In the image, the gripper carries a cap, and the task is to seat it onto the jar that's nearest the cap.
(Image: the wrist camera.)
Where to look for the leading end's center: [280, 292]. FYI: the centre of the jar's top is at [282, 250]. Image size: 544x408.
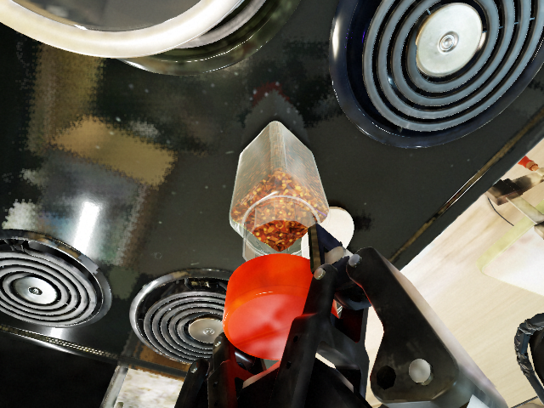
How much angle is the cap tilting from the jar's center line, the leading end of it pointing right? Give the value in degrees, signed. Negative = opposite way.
1
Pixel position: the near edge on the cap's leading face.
[277, 253]
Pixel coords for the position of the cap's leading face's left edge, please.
[227, 293]
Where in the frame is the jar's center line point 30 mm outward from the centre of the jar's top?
[284, 287]
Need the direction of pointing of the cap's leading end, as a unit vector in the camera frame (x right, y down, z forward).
[0.01, -0.56, 0.83]
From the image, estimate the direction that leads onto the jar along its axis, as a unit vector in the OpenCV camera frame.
[-0.01, -0.55, 0.83]
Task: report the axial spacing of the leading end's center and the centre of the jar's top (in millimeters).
33 mm
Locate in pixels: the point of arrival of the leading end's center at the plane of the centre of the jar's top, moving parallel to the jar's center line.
[278, 250]
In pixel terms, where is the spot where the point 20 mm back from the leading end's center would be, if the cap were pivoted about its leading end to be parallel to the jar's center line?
[281, 325]
